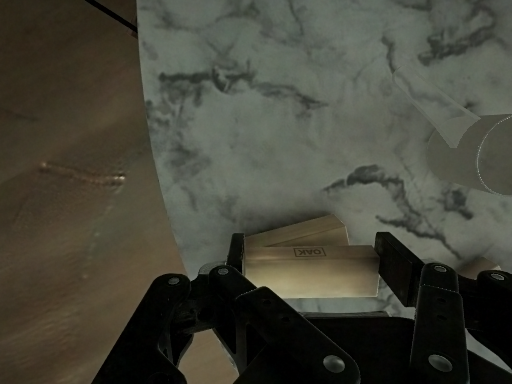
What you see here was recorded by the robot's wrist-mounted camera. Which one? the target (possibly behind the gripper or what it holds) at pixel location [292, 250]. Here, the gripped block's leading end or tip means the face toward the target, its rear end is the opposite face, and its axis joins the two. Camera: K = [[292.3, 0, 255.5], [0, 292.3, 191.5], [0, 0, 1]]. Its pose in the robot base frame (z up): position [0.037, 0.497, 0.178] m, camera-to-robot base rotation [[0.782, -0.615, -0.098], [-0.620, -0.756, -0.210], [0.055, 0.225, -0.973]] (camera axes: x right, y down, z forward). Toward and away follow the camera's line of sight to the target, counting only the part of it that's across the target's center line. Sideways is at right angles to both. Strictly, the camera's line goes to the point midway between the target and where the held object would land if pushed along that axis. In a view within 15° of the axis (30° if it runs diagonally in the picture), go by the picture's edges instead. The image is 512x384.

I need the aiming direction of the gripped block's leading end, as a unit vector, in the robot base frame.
[0.09, 0.04, -1.00]
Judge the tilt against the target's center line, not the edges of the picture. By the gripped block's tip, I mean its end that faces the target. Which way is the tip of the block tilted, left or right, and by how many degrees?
Right, 5 degrees
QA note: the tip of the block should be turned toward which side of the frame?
Left
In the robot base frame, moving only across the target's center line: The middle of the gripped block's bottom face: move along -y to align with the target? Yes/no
No
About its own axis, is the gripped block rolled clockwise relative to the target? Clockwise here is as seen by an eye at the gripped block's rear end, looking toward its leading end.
Yes
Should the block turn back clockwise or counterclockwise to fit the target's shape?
counterclockwise
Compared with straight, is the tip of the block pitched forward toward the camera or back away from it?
The tip is pitched forward toward the camera.
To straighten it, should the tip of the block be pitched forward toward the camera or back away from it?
The tip should be pitched back away from the camera.
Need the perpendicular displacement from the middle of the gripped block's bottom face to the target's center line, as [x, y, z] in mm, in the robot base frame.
[-3.3, 5.6, 0.0]
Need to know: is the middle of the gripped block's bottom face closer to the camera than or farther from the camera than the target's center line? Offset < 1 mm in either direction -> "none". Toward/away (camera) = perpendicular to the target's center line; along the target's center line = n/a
Farther
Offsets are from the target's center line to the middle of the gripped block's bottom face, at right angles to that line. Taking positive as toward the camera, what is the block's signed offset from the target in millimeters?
-4.6 mm
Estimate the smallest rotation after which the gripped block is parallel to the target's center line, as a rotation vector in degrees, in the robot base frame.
[-2, 5, 0]
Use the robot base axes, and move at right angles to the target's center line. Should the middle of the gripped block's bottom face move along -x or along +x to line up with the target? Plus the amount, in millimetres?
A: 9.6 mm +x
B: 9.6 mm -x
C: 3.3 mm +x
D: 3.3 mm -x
D
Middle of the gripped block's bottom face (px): [306, 264]
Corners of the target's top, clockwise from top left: [232, 255], [346, 225], [350, 246], [238, 275]
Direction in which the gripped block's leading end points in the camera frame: [-0.01, -0.31, 0.95]
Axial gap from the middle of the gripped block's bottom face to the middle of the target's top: 14.9 mm
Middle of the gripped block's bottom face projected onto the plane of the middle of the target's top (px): [301, 253]
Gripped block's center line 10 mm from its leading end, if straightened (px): [310, 273]
